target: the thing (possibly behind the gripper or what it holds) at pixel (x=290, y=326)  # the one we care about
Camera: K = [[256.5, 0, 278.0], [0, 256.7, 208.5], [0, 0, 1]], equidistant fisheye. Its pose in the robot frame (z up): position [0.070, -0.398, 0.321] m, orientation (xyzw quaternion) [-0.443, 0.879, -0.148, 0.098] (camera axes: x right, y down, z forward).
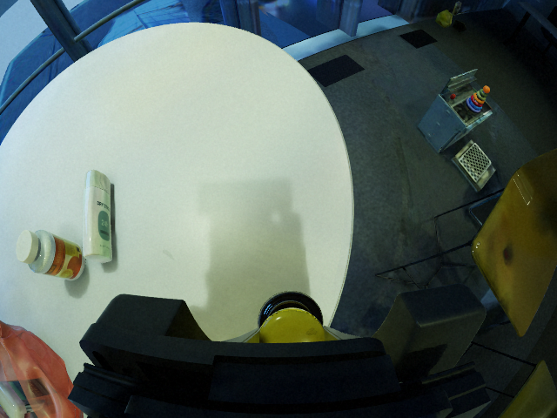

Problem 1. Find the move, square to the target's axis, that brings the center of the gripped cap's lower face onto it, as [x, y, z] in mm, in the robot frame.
[6.1, -3.7, 0.0]
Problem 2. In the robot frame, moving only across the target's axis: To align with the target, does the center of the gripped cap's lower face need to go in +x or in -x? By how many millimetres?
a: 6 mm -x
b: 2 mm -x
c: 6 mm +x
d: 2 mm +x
c
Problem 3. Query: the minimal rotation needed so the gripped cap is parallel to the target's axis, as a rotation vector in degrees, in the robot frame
[3, 3, 0]
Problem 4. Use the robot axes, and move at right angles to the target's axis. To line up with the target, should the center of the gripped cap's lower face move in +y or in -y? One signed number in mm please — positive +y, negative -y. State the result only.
-4
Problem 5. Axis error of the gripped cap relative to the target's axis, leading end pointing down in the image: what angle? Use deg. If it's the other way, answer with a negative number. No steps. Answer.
-4
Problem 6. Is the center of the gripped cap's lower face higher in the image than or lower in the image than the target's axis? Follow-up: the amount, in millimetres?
Lower, 7 mm
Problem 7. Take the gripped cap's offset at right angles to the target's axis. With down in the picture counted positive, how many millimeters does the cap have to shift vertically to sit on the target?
-7 mm
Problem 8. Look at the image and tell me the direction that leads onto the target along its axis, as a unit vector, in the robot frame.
[0.00, 0.00, -1.00]
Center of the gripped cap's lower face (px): [291, 338]
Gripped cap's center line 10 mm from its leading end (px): [291, 341]
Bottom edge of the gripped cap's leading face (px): [291, 367]
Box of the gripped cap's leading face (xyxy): [260, 307, 323, 367]
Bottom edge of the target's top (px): [290, 349]
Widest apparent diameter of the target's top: 48 px
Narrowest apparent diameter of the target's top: 46 px
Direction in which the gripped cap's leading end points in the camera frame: [0.04, 0.28, 0.96]
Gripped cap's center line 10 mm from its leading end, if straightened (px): [291, 340]
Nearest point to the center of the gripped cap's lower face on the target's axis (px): [290, 327]
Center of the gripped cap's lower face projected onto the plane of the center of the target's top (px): [291, 336]
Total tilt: 4 degrees
